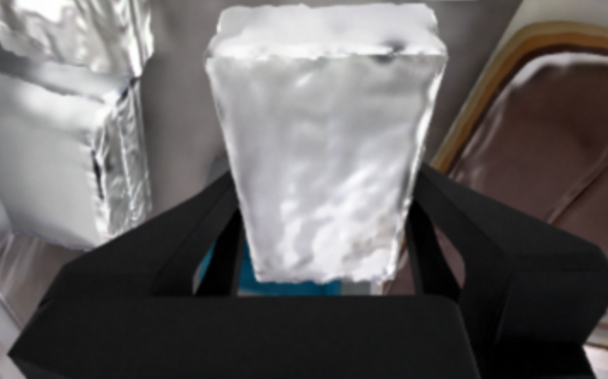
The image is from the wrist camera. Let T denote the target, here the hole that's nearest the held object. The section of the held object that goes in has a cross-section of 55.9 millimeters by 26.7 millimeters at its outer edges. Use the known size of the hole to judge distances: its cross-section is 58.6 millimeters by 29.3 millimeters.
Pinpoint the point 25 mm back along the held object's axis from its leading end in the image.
(324, 224)

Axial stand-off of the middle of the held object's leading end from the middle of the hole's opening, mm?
24.6 mm

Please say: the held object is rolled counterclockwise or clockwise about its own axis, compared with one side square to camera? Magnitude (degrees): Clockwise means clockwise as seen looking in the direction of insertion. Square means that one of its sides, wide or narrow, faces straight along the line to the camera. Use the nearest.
1° counterclockwise

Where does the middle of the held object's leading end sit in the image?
(324, 259)

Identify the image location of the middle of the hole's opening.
(274, 264)

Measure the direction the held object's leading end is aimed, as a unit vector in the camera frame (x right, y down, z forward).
[0.00, 0.67, 0.74]

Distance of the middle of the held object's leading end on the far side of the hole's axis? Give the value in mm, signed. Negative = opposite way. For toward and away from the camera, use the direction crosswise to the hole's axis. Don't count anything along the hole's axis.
-5.5

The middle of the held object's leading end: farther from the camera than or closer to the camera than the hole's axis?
closer

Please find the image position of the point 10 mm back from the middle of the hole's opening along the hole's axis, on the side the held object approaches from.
(277, 252)

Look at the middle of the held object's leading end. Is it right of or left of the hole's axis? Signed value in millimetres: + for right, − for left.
20.2

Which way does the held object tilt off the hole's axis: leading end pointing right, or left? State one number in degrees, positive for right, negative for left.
11

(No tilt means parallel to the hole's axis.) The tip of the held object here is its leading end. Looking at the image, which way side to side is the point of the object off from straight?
Right

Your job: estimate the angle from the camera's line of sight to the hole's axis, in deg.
31

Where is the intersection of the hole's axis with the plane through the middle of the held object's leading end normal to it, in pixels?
(281, 234)

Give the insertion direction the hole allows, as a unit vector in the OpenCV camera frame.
[-0.19, 0.66, 0.73]

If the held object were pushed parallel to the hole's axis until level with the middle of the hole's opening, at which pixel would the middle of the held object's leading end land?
(313, 287)

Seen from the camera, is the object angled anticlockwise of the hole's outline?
Yes
